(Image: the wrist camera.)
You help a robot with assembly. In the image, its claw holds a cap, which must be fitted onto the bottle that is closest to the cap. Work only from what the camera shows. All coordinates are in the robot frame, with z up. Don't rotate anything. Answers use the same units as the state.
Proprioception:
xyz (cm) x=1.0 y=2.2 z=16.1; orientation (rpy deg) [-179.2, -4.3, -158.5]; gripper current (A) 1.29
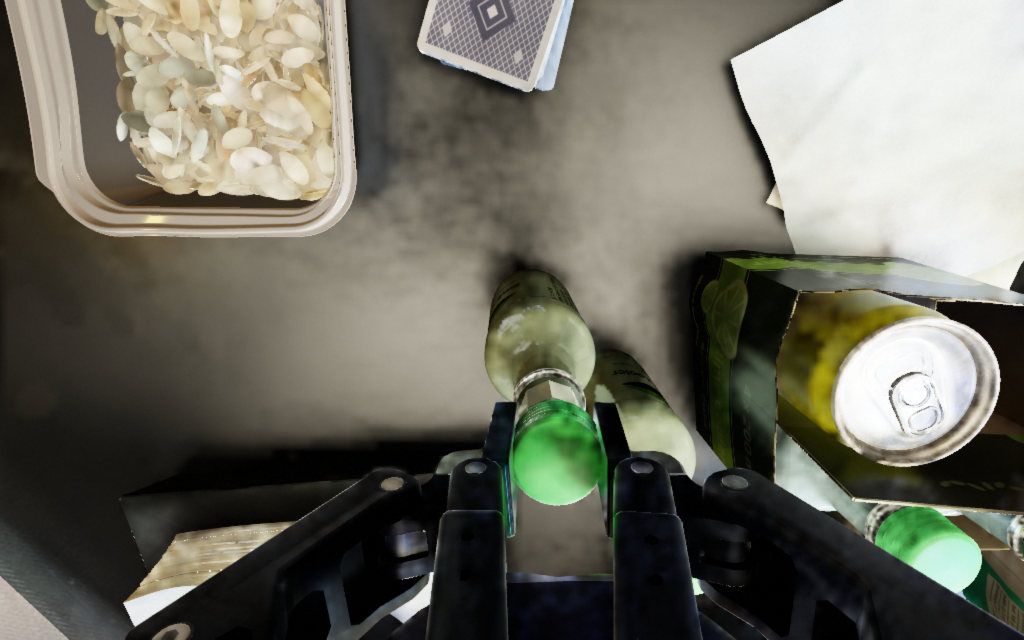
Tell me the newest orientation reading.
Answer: [-179.2, -4.3, -158.5]
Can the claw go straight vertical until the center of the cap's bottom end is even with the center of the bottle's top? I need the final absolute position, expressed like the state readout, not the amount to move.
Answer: x=1.0 y=2.2 z=15.4
